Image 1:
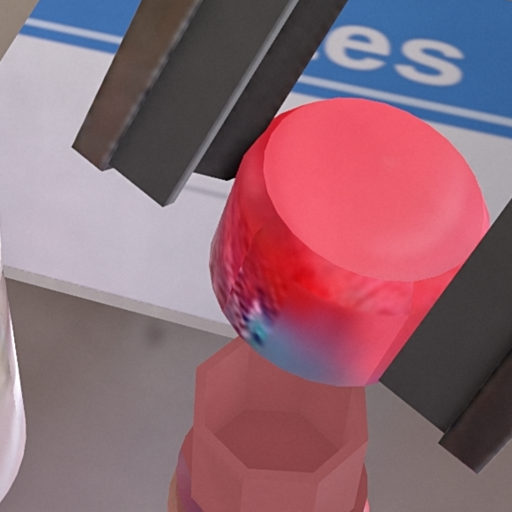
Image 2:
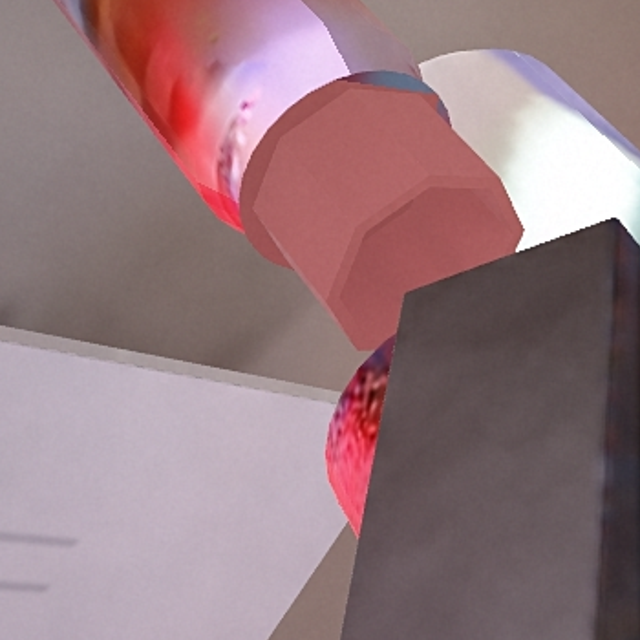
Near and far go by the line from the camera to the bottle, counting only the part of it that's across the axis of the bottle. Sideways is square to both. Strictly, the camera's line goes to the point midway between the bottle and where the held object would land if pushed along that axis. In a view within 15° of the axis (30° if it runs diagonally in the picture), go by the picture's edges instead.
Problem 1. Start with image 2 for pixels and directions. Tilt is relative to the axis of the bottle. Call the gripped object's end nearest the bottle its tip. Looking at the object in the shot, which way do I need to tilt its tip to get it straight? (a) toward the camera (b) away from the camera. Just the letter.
a
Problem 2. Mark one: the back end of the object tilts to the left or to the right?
left
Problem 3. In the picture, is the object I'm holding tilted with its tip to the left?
No
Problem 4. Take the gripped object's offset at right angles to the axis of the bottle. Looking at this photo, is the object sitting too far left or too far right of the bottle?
It's sitting too far left.
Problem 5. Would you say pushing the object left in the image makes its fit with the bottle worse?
Yes
